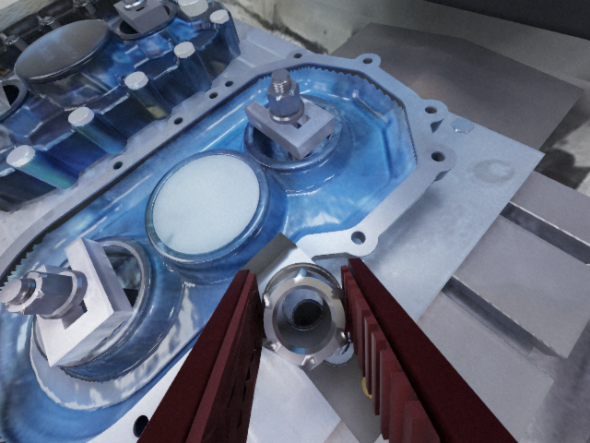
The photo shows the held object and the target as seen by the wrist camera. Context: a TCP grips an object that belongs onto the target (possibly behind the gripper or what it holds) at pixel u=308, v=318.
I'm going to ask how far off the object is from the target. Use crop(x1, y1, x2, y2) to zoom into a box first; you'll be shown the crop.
crop(250, 240, 410, 400)
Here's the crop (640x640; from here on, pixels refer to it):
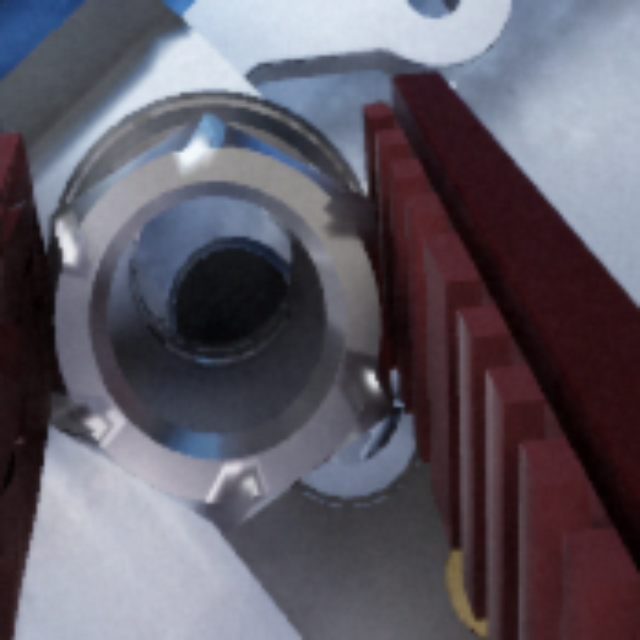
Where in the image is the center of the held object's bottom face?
(213,258)
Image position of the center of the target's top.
(234,312)
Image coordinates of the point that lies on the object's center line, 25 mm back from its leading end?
(216,315)
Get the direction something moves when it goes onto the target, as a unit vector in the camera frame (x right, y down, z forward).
[0.13, 0.39, 0.91]
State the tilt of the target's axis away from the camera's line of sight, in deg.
5°
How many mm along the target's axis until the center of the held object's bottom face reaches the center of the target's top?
Unclear from nearly end-on: probably 0 to 11 mm. A look from the side would help.
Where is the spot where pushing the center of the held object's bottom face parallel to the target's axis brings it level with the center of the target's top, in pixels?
(219,259)
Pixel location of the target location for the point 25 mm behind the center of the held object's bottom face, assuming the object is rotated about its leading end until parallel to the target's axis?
(178,248)
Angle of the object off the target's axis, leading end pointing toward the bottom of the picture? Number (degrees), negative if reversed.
-10
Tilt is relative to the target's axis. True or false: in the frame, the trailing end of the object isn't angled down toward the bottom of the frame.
False
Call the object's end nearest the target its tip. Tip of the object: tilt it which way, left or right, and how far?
6° to the right
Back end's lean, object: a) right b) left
a
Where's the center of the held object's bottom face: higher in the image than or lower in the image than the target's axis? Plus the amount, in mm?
higher, 5.0 mm
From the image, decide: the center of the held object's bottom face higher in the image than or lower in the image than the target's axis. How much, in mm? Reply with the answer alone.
higher, 5.0 mm
